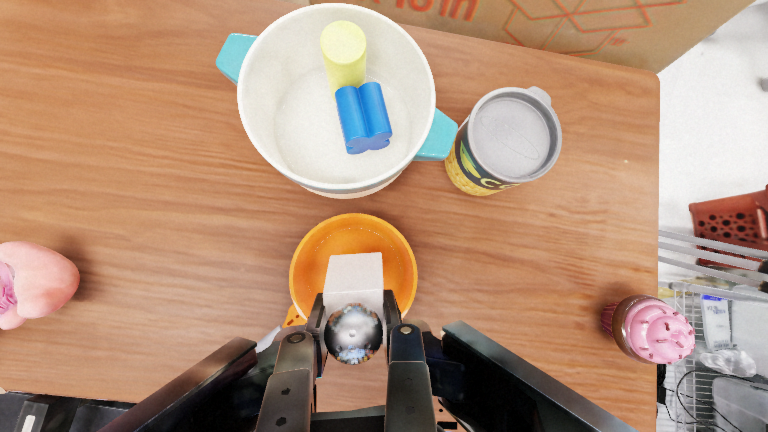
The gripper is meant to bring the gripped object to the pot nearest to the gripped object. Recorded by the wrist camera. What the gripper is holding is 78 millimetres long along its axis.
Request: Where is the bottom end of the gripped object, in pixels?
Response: [357, 277]
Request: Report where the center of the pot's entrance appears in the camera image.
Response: [354, 276]
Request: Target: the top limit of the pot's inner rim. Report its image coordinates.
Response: [355, 217]
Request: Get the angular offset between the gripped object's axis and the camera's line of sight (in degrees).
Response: 21 deg
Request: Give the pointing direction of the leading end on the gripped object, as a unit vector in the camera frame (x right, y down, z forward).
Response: [-0.07, -0.14, 0.99]
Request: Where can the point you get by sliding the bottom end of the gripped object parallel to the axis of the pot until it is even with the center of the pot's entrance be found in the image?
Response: [357, 277]
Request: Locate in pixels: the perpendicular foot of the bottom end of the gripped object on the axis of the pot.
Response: [354, 277]
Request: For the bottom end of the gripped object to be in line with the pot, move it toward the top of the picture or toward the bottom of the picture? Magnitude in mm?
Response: 0 mm
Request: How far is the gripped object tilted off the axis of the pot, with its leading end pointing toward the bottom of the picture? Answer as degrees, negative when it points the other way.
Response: -14
